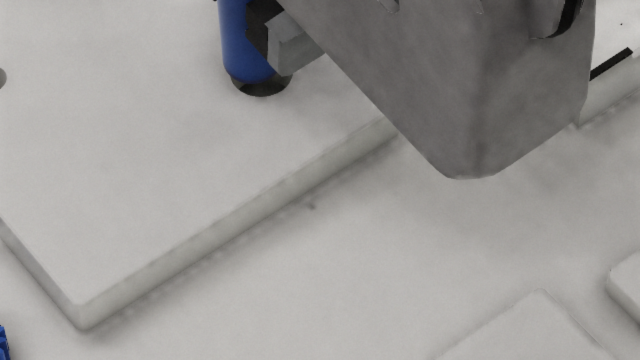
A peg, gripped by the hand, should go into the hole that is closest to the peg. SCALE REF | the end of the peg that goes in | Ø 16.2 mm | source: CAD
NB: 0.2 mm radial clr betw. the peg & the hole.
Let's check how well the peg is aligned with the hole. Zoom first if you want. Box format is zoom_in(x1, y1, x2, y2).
zoom_in(170, 0, 320, 150)
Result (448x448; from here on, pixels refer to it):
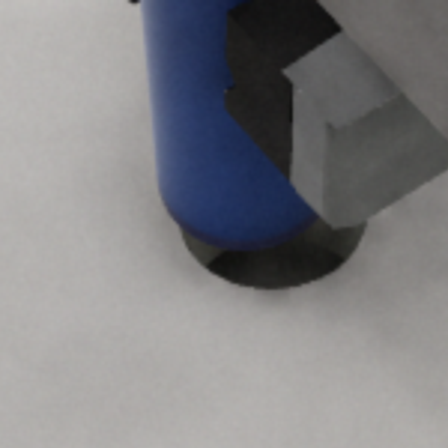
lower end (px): [246, 176]
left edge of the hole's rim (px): [179, 219]
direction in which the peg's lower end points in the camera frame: [0.01, 0.47, 0.88]
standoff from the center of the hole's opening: 2.9 mm
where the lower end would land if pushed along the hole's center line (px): [247, 196]
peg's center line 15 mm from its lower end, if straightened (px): [240, 69]
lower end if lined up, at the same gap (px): [272, 194]
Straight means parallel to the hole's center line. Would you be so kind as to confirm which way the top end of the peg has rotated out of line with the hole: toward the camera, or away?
Toward
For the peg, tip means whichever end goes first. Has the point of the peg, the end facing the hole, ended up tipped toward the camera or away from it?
Away from it
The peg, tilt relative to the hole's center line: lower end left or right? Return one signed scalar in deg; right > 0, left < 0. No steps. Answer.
1
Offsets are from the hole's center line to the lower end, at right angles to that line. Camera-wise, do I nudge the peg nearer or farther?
nearer
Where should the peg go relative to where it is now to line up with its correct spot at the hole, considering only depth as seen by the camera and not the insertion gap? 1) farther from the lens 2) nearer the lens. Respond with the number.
2
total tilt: 8 deg
